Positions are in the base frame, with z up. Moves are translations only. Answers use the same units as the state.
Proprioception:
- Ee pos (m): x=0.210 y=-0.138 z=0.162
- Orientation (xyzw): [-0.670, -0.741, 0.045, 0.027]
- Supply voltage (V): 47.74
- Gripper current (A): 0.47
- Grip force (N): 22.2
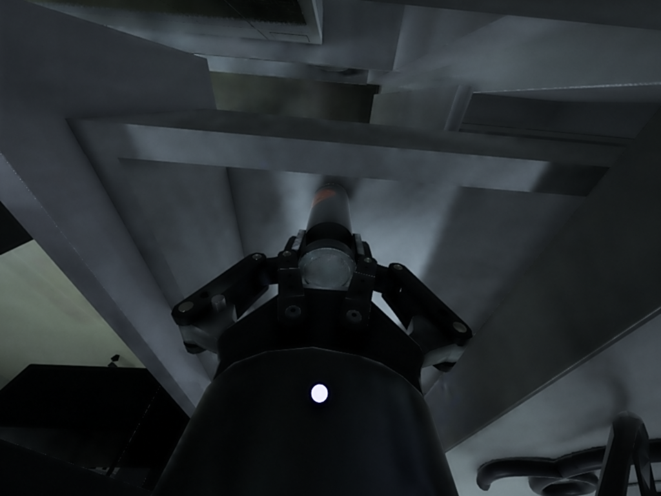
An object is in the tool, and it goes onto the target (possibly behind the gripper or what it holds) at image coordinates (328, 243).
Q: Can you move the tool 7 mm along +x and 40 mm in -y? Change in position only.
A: x=0.007 y=-0.040 z=0.000

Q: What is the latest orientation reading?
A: [-0.670, -0.741, 0.045, 0.027]
